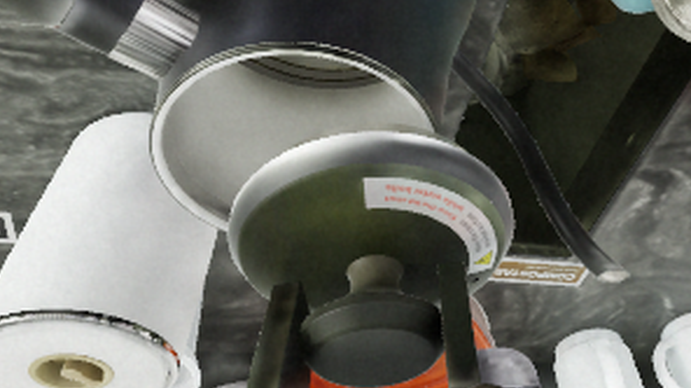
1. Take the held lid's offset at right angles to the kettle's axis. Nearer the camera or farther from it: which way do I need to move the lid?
Nearer the camera.

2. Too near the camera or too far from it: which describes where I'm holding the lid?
Too far from it.

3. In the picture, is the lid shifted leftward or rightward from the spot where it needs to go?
It's shifted rightward.

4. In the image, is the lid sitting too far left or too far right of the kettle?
Right

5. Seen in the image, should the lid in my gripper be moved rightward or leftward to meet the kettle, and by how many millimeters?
Leftward, 22.5 mm
